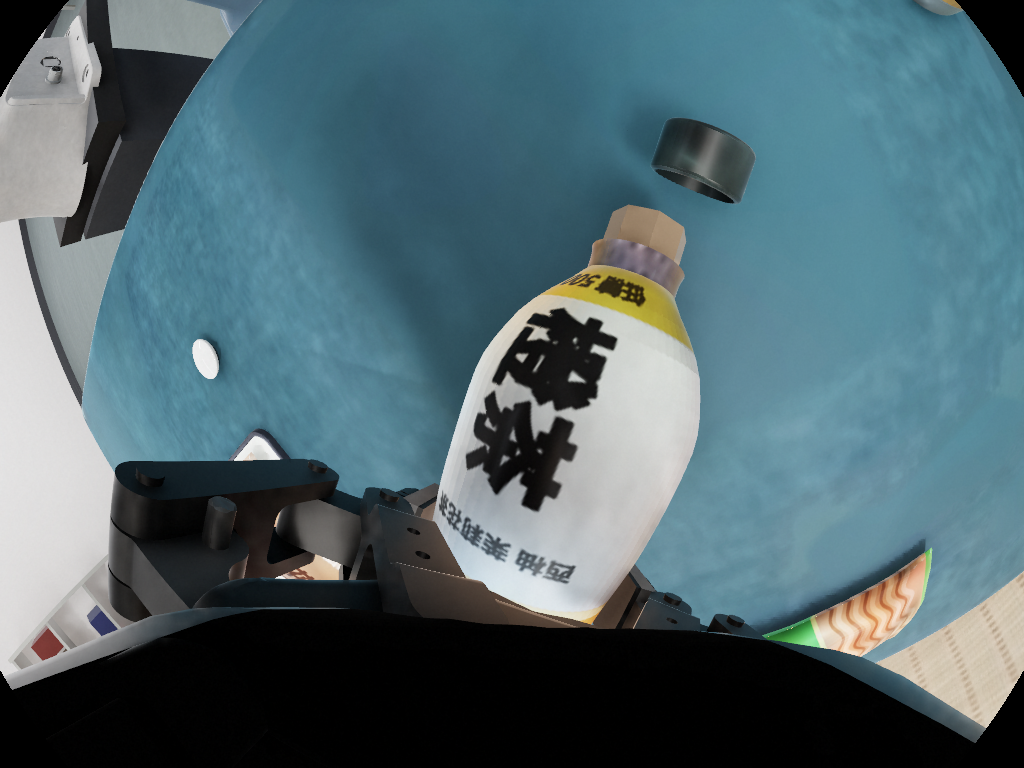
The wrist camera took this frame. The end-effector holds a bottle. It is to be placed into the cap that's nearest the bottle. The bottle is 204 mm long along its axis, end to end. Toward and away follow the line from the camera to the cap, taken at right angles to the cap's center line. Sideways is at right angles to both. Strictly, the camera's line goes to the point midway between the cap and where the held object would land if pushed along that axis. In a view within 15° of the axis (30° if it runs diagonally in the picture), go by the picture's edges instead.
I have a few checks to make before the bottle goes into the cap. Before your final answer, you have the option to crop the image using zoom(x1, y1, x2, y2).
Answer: zoom(440, 0, 920, 480)
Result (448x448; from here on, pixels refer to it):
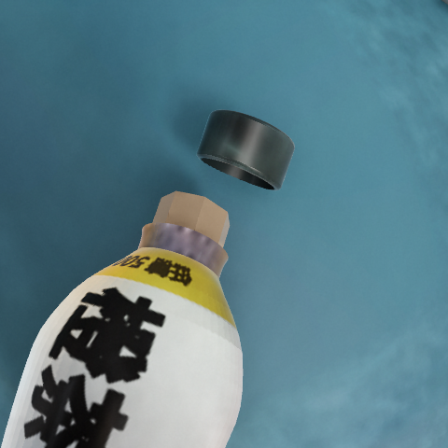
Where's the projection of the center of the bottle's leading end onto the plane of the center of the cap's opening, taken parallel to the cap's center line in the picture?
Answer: (213, 163)
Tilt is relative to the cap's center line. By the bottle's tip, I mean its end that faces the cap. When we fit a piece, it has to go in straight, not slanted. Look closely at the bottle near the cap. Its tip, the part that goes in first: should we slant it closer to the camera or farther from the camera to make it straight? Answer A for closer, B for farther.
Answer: A
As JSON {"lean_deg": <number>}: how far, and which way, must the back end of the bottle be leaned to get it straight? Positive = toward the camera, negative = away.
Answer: {"lean_deg": -24.9}
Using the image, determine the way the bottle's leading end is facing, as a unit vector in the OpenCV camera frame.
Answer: [0.36, -0.93, -0.05]
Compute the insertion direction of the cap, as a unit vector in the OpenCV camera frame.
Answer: [0.28, -0.84, -0.46]
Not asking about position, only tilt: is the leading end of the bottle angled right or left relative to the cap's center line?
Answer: left
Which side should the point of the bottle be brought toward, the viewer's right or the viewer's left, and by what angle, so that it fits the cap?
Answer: The viewer's right, 3.0°
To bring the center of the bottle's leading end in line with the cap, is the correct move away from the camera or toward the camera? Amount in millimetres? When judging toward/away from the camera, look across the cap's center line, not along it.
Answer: Unclear from this view: probably between 7.0 mm toward and 4.0 mm away. I'd look again from closer, or from another side.
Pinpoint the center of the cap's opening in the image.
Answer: (237, 173)
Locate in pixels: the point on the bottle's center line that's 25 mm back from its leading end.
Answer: (173, 278)
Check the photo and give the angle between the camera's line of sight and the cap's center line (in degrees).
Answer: 82.3°
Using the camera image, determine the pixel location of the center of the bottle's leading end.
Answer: (196, 211)
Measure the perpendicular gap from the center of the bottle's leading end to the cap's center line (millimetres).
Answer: 8.7 mm
